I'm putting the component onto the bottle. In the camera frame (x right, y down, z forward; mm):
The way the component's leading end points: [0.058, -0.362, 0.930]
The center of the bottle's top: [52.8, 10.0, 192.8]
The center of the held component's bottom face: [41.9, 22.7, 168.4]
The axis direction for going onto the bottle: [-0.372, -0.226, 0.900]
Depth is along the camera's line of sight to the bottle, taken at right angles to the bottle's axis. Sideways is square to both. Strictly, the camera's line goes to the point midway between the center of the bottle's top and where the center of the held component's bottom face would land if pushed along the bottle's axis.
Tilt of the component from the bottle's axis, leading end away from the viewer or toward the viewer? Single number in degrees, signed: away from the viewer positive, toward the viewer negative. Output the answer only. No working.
19

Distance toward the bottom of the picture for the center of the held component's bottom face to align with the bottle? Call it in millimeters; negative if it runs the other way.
-15

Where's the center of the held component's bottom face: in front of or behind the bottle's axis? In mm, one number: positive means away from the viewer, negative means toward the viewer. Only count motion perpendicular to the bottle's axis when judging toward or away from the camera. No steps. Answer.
-14

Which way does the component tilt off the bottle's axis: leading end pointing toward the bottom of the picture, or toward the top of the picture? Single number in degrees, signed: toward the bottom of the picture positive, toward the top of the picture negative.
-18
